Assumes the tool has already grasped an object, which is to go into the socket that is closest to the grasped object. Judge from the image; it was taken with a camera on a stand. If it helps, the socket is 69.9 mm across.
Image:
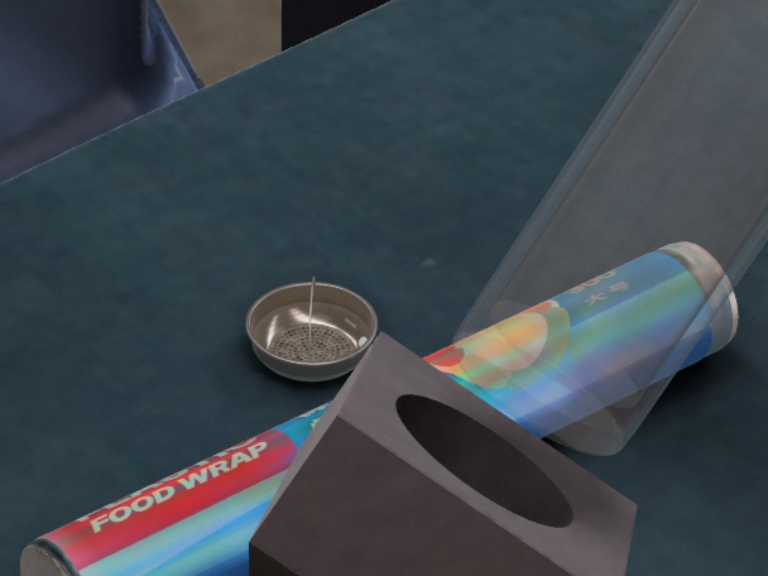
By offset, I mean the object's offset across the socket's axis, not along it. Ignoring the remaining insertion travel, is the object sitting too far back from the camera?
Yes.

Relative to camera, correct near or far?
Near

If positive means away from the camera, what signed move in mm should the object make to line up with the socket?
-10.3 mm

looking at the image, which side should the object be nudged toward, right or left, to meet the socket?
left

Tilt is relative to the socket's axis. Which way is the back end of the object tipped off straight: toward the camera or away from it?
The back end is tipped toward the camera.

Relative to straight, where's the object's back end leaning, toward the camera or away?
It's leaning toward the camera.

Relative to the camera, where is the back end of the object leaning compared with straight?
Toward the camera
